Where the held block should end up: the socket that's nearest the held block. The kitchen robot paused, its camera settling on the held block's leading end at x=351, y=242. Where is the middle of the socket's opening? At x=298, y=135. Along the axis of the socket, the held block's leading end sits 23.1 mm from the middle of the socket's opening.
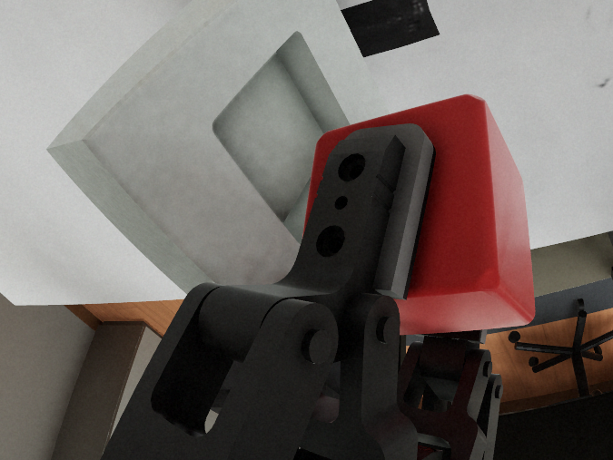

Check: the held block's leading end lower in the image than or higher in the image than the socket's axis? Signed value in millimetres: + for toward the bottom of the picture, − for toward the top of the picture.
33

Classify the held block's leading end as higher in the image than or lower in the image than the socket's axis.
Lower

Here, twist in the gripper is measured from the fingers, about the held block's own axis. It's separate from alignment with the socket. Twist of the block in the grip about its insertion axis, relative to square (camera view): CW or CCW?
CCW

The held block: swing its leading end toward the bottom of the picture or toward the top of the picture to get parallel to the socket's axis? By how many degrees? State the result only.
9.0 degrees up

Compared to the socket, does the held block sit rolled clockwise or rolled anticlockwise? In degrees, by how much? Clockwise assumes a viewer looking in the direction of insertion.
17.2 degrees anticlockwise

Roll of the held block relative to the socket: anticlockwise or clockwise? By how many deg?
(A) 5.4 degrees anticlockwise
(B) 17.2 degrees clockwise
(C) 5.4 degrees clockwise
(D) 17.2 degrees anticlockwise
D

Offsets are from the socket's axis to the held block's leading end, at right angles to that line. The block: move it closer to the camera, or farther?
Farther

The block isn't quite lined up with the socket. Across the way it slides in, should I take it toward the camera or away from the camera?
away

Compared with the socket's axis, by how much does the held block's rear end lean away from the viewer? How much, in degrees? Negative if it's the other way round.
4.4

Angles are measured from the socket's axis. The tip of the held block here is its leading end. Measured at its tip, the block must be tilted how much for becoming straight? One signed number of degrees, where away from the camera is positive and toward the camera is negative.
+4.4°

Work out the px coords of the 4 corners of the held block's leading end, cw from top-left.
x=314, y=132, x=391, y=203, x=385, y=335, x=290, y=301

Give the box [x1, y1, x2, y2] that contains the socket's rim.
[208, 28, 359, 248]

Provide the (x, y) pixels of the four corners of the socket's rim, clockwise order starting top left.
x=298, y=28, x=359, y=141, x=302, y=248, x=208, y=126

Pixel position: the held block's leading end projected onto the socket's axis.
x=356, y=129

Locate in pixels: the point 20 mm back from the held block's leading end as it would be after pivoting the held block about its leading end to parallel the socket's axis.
x=413, y=245

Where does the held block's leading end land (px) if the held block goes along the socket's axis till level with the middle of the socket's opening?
x=292, y=238
